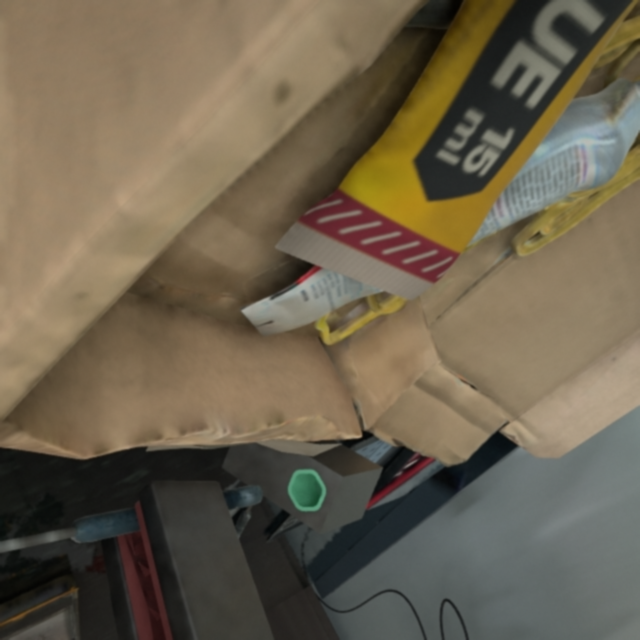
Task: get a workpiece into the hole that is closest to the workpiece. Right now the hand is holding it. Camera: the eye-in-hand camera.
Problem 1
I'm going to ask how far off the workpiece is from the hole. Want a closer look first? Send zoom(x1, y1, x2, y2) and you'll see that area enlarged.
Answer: zoom(210, 370, 420, 580)
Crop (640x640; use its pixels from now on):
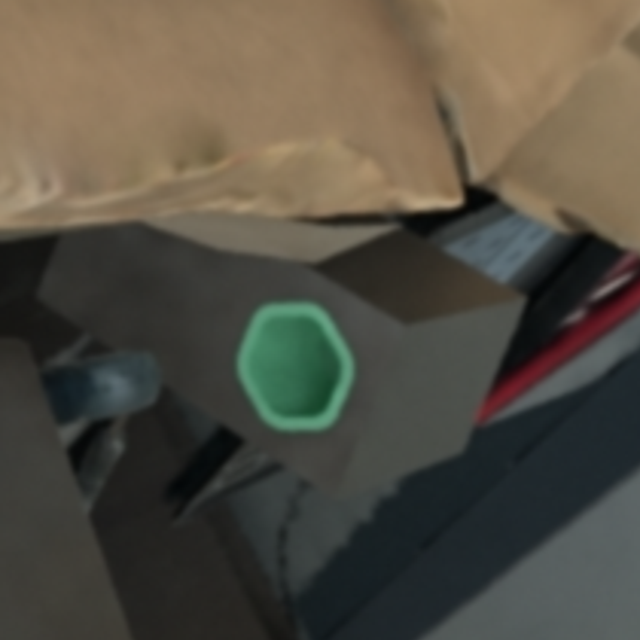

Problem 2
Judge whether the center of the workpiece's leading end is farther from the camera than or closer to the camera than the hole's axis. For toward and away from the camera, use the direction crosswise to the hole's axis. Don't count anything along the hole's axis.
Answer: Closer

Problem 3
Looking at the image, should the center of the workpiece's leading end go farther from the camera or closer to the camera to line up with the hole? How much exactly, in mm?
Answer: Farther, 4.7 mm

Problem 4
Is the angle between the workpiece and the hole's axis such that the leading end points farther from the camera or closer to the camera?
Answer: Closer

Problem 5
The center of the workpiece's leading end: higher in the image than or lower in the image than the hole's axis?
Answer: Higher

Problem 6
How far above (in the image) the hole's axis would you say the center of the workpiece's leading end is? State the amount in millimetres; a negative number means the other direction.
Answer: 2.0

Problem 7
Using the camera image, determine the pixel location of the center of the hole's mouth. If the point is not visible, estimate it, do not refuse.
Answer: (294, 366)

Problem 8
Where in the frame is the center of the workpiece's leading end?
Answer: (148, 377)

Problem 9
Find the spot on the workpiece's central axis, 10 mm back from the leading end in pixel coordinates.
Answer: (65, 394)

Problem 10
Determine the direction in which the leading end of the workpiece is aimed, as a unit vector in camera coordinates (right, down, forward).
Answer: [0.58, 0.10, 0.81]

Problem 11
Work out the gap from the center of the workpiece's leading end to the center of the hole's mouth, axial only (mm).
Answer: 31.6 mm

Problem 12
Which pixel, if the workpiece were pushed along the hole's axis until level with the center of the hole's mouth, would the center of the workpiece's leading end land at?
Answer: (329, 336)

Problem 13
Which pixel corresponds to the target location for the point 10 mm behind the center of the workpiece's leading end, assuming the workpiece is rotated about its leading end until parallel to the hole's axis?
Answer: (76, 393)
